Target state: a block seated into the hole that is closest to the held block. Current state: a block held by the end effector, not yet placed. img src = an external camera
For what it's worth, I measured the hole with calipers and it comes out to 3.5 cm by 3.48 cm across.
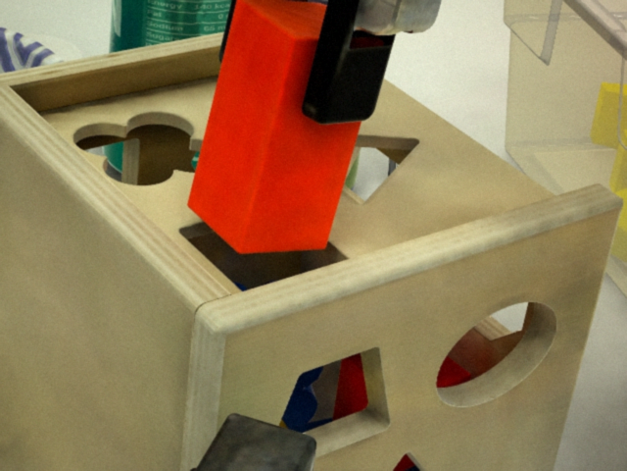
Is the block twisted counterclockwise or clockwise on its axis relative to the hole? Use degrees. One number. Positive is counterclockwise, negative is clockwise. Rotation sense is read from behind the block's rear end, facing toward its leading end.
-3
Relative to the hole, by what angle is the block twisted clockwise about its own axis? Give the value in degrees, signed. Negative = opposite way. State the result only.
3
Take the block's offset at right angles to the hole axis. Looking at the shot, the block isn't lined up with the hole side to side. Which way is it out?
Left
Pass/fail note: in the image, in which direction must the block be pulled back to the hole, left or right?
Right
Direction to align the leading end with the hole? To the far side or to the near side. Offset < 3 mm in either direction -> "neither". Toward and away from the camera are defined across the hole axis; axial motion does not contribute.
neither
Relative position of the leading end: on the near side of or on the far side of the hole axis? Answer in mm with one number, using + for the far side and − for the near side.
2
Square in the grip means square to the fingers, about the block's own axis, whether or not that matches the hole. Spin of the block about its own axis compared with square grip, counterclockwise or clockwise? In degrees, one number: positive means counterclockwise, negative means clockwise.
-10
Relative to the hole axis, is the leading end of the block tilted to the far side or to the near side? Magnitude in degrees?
8° to the near side
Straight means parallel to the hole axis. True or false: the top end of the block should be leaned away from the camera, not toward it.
False
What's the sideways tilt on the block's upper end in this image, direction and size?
Right, 8°
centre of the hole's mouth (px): (264, 245)
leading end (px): (255, 228)
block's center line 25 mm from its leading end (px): (277, 144)
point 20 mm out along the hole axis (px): (271, 182)
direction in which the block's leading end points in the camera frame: [-0.25, 0.89, 0.39]
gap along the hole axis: 4 mm
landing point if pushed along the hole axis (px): (254, 240)
